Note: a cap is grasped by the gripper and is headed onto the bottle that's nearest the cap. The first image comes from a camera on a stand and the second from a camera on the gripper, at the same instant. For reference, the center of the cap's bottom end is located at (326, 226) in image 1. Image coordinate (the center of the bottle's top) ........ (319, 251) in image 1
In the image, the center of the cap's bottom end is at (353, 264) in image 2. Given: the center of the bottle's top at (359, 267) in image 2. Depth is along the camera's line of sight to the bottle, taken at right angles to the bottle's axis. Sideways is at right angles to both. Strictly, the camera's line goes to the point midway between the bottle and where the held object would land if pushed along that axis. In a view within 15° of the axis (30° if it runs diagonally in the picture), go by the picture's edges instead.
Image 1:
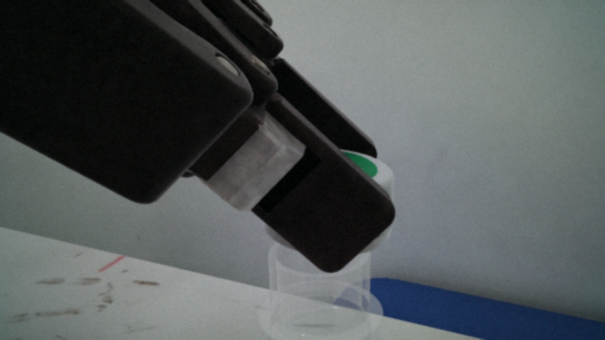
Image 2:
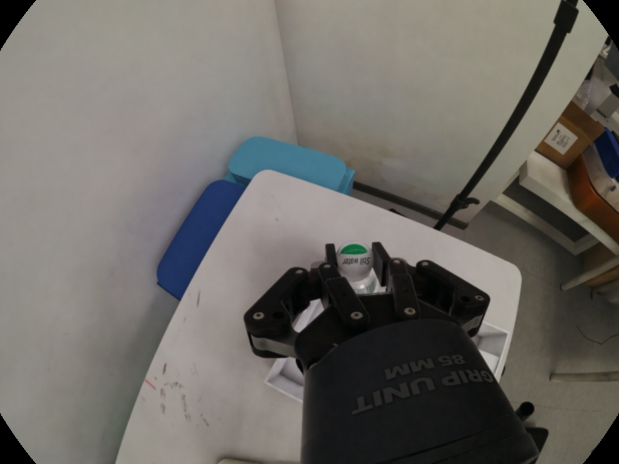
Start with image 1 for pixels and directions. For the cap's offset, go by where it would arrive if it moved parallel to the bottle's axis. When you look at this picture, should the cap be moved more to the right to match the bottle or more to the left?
left

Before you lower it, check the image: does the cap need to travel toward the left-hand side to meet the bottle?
Yes

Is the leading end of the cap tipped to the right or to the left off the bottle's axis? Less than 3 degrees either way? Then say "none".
Left

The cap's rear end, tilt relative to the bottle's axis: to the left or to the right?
Right

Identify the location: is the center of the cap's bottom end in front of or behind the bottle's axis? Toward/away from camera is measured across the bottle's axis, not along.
Behind
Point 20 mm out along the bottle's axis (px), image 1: (317, 176)
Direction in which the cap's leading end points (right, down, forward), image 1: [-0.06, 0.93, 0.35]
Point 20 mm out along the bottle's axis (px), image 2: (362, 260)
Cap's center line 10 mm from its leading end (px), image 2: (354, 259)
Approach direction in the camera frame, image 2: [0.07, 0.40, 0.91]
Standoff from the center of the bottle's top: 4 mm
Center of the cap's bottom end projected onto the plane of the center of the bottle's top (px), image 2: (352, 265)
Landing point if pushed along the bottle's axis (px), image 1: (326, 240)

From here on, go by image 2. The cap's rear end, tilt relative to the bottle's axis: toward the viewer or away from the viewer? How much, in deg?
5 degrees away
